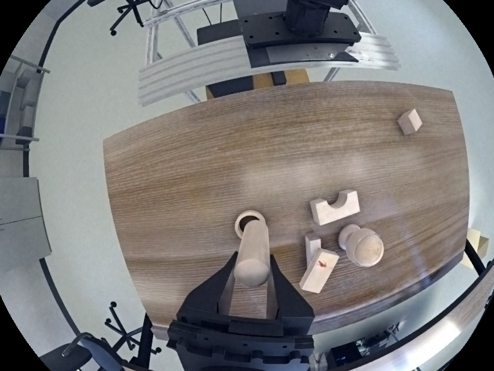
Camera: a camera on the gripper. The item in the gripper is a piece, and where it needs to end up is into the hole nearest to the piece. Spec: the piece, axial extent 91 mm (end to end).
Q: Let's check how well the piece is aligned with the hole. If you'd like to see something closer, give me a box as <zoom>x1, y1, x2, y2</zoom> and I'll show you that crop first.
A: <zoom>210, 190, 310, 290</zoom>
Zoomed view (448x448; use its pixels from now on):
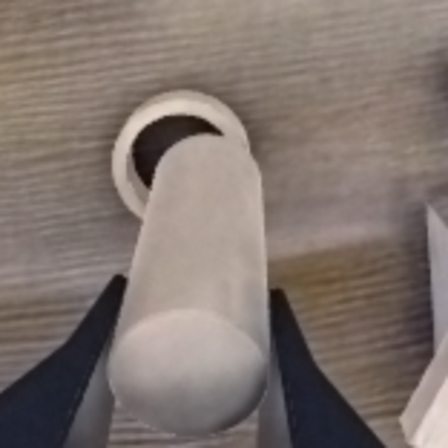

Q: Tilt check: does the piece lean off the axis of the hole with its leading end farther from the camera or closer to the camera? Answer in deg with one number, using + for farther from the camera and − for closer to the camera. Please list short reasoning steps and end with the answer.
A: If it were straight, the piece would be seen about 17° from end-on
It's seen about 23° from end-on
Its rear end leans 23 - 17 = 6° farther from the camera, so its leading end points closer to the camera
Final answer: -6
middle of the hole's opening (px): (180, 166)
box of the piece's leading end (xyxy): [154, 134, 261, 232]
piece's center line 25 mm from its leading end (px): (204, 223)
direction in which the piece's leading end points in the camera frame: [0.08, -0.16, 0.98]

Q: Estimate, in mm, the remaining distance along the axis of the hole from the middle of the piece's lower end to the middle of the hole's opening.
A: Unclear at this size: about 0 to 22 mm. A closer look would help.
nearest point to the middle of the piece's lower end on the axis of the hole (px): (177, 181)
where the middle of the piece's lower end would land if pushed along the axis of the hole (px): (209, 169)
